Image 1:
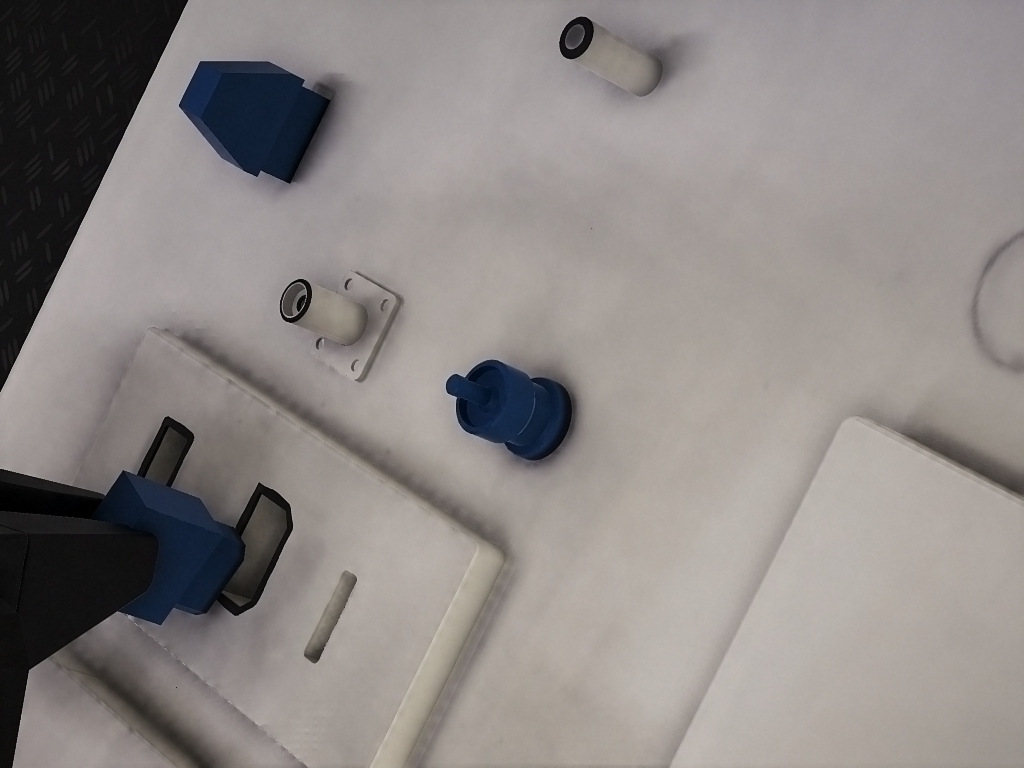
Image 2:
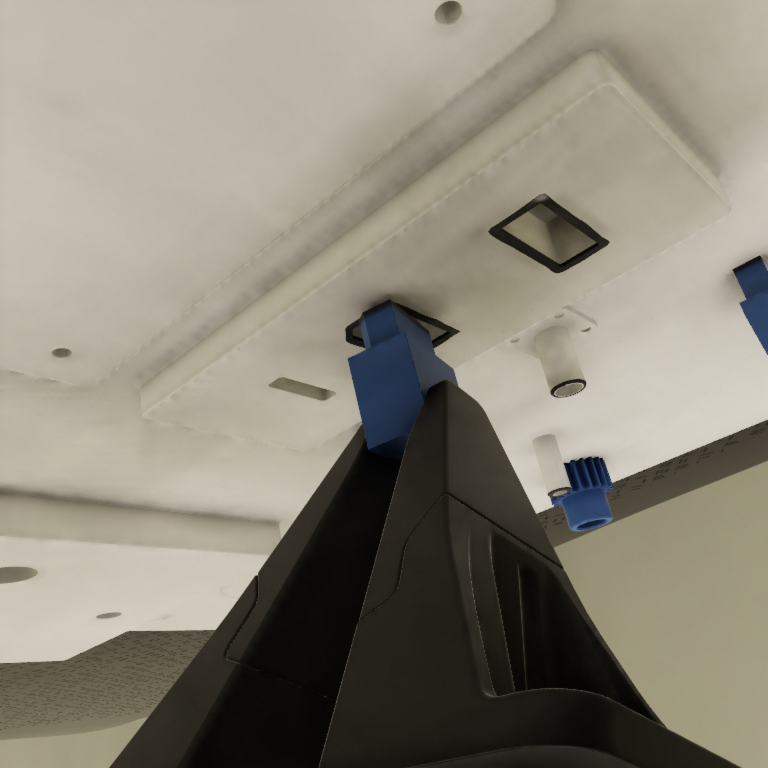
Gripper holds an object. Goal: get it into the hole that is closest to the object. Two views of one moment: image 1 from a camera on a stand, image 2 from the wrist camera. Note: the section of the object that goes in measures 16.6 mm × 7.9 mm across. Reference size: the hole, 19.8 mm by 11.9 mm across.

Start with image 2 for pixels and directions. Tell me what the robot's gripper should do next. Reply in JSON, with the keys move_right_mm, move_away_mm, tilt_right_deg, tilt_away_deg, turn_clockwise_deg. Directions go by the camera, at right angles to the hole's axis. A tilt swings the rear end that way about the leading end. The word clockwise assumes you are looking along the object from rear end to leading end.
{"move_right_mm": 0.8, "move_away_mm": 7.9, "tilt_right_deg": -1, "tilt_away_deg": 0, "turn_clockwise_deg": -14}

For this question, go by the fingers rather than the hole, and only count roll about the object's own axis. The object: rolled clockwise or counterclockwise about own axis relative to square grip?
Clockwise
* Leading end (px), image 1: (217, 574)
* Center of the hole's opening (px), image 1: (252, 551)
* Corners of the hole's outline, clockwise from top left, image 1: (259, 491), (293, 515), (245, 612), (212, 587)
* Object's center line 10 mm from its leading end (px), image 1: (175, 559)
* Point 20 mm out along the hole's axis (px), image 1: (168, 523)
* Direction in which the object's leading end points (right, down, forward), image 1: [0.69, 0.31, 0.65]
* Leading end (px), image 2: (392, 324)
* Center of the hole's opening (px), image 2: (398, 333)
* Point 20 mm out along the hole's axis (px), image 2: (419, 423)
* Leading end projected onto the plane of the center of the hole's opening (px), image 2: (390, 315)
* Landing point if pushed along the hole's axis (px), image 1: (225, 577)

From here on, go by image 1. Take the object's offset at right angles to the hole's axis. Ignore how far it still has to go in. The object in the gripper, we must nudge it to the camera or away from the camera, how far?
To the camera, 5 mm.

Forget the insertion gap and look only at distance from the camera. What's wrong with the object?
Too far from the camera.
